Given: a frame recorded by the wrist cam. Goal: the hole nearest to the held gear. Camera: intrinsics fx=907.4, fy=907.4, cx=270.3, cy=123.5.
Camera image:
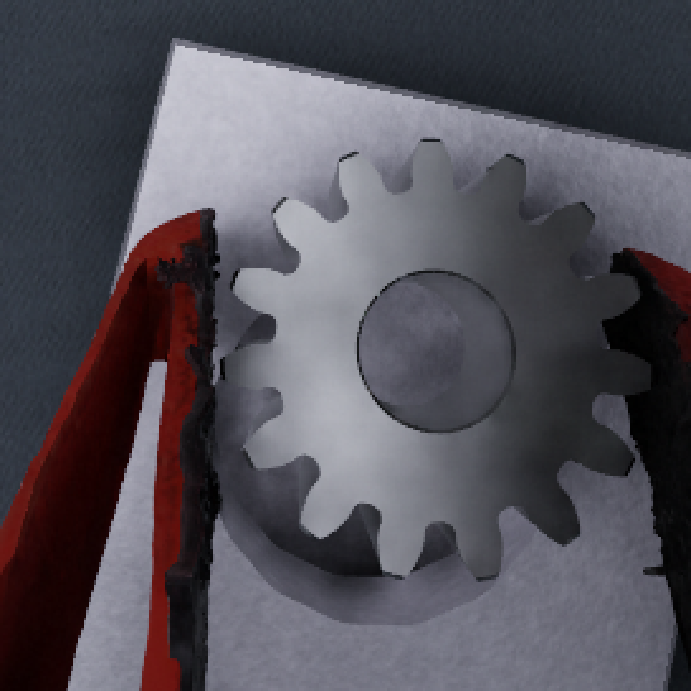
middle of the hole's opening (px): [379, 444]
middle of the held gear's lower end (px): [404, 343]
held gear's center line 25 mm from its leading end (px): [435, 349]
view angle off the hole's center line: 15°
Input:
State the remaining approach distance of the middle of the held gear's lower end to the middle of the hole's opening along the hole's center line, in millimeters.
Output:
Hard to tell when looking along the axis: roughly 3 to 16 mm. A side view would settle it.
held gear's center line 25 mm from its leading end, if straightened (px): [437, 380]
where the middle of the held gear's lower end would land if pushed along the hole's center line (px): [398, 337]
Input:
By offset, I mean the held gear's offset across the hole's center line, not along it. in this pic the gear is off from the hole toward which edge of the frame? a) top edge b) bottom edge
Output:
a
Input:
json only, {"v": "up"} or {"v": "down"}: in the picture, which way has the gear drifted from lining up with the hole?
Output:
{"v": "up"}
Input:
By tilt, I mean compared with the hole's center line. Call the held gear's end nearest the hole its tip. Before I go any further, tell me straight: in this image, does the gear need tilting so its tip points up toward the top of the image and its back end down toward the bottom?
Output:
Yes
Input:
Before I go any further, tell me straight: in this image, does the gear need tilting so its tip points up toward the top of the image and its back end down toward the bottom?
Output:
Yes
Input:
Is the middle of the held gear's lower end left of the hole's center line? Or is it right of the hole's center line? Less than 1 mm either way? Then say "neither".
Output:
right
